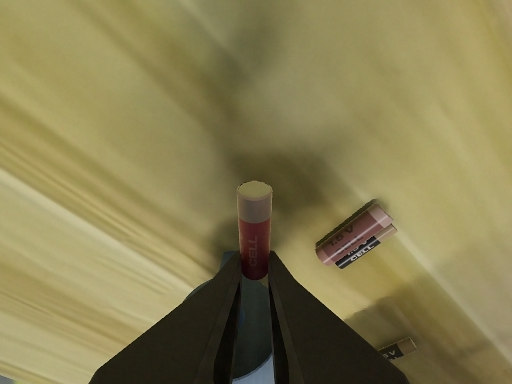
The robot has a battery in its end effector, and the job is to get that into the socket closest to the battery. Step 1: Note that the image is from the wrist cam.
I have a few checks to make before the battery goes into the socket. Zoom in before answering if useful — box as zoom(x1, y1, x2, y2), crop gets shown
zoom(120, 150, 340, 370)
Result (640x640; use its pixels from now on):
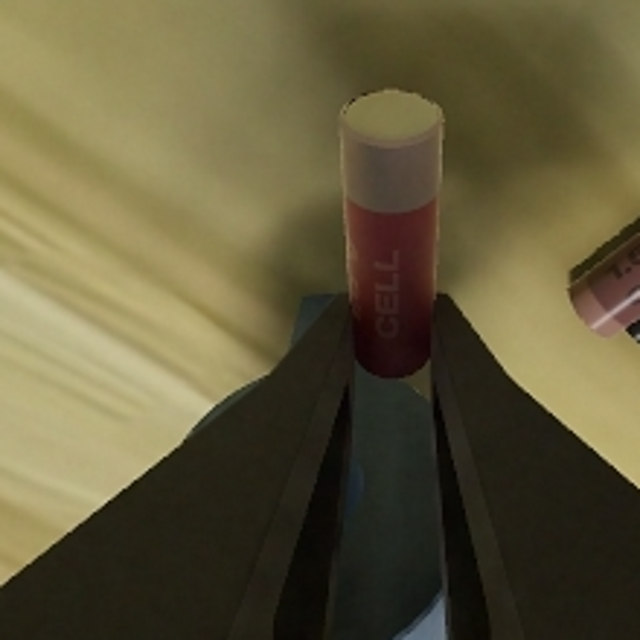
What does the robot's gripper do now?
Swing the battery's rear end 6.1 degrees away from the camera, pivoting on its leading end. Shift the battery 15 mm left and 11 mm toward the camera. Then guide it straight in.
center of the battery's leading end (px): (392, 349)
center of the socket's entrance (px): (315, 484)
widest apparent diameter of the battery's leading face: 77 px
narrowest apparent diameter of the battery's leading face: 65 px
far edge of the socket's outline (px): (315, 440)
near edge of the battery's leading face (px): (396, 384)
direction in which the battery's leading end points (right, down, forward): [0.00, 0.84, 0.54]
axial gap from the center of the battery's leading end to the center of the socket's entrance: 19 mm
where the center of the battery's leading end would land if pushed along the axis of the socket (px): (393, 420)
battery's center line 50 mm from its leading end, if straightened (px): (390, 97)
